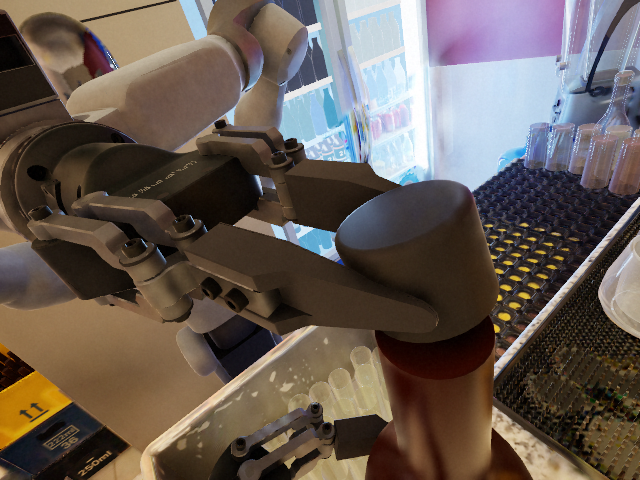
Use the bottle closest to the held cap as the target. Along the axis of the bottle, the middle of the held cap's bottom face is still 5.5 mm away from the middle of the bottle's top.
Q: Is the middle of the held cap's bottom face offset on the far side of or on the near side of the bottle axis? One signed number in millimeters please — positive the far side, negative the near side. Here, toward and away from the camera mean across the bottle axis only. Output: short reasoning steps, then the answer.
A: Bottom at (429, 293), bottle at (430, 324)
Gap along the axis ≈ 5.5 mm
Pushed straight on, it lands at (430, 308)
Its miss has a component of 15.9 px to the far side
Scale that way ≈ 3.11 px/mm
Offset = 15.9 / 3.11 = 5.1 mm
=> 5.1
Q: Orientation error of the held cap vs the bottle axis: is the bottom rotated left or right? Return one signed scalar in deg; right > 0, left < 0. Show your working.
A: Bottom at (429, 293)
20 mm back along its center line: (402, 227)
If it were straight, that would be at (423, 227)
The difference has a component of 21.4 px left
At about 4.74 px/mm, that's 21.4 / 4.74 = 4.5 mm
Its upper end leans asin(4.5 / 20) = 13° that way, so its bottom points right
=> 13
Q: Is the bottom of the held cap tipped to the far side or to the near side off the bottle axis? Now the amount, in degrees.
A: 6° to the near side
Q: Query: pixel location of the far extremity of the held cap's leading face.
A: (427, 258)
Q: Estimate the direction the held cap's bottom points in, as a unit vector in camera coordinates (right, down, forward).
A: [0.44, 0.81, 0.38]
